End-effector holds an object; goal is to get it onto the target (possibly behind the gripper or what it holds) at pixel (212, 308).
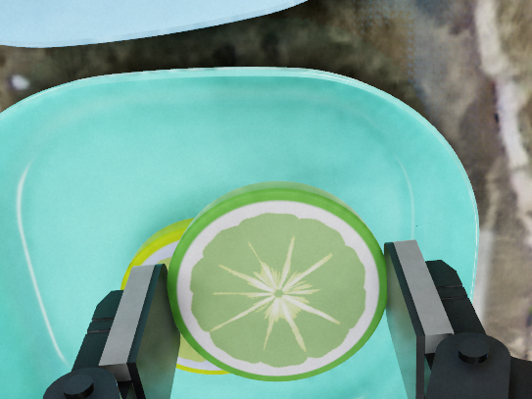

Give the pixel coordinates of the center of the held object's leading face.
(277, 276)

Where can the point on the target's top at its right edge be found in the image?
(304, 309)

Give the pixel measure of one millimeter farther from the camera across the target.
2.8

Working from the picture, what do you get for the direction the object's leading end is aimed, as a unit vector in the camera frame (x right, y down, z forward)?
[-0.05, -0.49, 0.87]

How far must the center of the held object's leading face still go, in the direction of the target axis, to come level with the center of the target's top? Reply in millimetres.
21 mm

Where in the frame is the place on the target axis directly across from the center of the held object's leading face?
(209, 356)

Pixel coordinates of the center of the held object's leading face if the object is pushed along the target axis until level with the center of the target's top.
(275, 232)

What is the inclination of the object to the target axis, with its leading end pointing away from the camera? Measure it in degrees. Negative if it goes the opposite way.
+5

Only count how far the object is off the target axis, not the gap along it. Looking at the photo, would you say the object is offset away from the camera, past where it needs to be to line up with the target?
No

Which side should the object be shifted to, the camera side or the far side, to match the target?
The far side, 25 mm.

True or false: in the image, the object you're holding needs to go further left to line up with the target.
True

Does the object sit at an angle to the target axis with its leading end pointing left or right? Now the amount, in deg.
right, 1 degree
